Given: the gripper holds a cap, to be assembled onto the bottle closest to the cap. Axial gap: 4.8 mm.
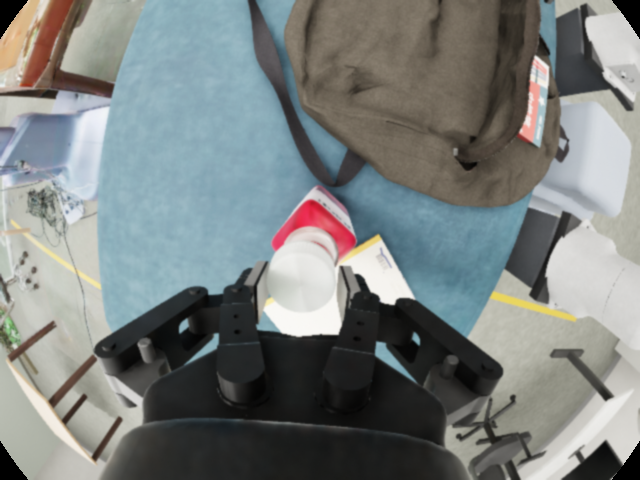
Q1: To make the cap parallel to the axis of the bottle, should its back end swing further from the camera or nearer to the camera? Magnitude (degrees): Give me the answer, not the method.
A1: 4° nearer
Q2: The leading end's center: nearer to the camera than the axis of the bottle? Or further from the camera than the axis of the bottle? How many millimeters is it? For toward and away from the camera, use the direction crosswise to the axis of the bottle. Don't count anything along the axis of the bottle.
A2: 2.4 mm further
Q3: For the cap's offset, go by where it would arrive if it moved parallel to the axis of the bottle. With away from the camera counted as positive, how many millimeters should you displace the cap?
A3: -2.4 mm
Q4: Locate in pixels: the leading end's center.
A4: x=302, y=270
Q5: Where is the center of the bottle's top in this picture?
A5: x=308, y=264
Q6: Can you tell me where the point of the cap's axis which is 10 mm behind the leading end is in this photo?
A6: x=301, y=278
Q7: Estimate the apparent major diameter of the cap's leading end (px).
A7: 64
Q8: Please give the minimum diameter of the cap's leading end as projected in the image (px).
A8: 57
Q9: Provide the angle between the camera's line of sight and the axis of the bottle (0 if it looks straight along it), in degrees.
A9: 23
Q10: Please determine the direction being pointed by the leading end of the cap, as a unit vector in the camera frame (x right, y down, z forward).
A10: [-0.02, -0.36, 0.93]
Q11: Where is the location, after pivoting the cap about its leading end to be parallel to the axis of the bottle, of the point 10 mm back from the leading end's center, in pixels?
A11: x=300, y=277
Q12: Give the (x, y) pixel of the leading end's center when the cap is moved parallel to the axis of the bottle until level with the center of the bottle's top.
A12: x=303, y=267
